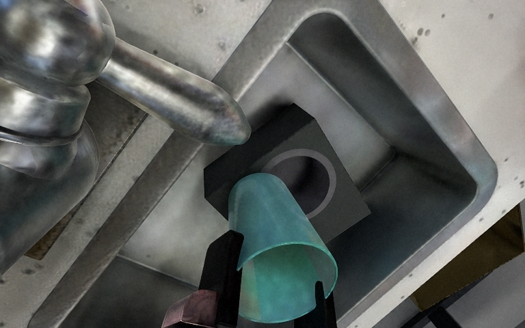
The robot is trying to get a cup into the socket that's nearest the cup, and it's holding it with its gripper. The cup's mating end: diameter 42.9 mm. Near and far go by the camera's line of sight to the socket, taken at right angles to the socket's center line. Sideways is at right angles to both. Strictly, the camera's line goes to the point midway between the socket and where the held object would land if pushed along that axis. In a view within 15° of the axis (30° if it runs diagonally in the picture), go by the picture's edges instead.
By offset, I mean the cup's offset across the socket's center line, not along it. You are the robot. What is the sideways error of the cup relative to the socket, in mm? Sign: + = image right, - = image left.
-24.5 mm
